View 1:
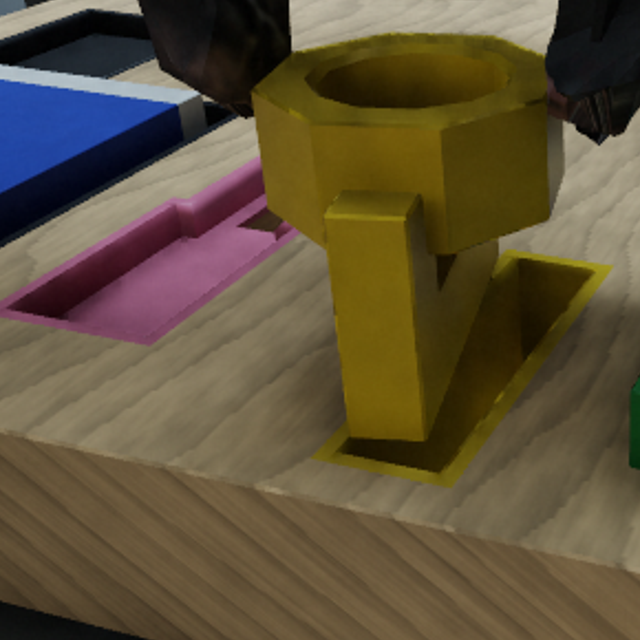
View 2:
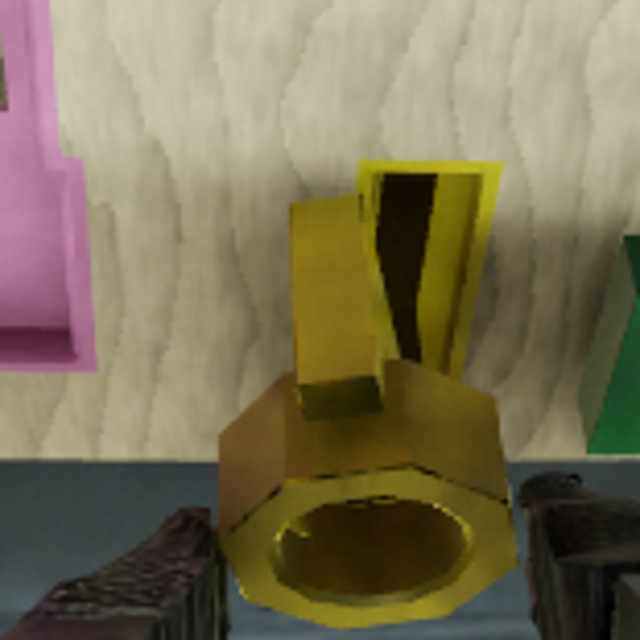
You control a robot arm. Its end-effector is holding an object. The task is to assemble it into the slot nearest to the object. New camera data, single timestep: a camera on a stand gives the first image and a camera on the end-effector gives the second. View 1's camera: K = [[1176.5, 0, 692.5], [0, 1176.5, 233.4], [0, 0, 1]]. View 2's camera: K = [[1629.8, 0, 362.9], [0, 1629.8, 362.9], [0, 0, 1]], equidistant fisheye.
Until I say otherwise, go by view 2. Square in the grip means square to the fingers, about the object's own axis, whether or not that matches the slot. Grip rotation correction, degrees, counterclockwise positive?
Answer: -7.8°
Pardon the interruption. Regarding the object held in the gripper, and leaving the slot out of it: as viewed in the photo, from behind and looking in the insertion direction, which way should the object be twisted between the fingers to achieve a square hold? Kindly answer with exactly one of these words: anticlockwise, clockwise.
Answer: clockwise
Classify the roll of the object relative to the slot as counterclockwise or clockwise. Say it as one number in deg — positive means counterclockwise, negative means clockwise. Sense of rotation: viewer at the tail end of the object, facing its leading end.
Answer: 13.8
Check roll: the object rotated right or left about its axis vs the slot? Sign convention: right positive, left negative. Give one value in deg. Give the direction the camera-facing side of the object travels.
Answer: -13.8
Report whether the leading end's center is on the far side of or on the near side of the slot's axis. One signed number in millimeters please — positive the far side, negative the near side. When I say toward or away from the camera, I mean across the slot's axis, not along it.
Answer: -0.4
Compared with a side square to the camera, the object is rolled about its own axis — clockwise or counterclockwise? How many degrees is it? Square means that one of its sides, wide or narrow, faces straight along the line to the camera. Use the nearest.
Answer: counterclockwise, 6.8°
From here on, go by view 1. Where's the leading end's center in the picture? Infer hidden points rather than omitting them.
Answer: (434, 336)
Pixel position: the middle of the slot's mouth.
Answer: (483, 348)
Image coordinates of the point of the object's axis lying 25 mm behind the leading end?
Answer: (415, 104)
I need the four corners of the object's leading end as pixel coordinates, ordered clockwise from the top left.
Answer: (439, 254), (499, 256), (427, 443), (348, 439)
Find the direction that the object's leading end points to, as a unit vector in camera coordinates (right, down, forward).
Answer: [-0.03, 0.90, 0.44]
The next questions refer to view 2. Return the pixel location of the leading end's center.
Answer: (356, 319)
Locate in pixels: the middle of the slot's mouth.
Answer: (408, 312)
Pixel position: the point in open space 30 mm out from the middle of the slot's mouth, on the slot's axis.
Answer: (433, 564)
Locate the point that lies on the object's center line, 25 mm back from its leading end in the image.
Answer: (370, 527)
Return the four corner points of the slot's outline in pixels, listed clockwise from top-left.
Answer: (378, 174), (481, 176), (433, 427), (346, 426)
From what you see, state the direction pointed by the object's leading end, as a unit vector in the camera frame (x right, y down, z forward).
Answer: [-0.05, -0.78, 0.63]
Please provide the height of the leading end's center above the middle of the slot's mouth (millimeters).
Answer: 0.7 mm
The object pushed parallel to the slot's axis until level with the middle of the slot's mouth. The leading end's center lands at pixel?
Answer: (355, 314)
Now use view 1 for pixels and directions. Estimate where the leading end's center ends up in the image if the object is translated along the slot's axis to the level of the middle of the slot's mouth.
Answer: (434, 341)
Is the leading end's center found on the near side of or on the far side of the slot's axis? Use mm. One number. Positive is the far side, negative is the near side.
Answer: 2.1
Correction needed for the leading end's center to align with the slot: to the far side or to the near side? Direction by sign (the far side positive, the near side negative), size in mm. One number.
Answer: -2.1
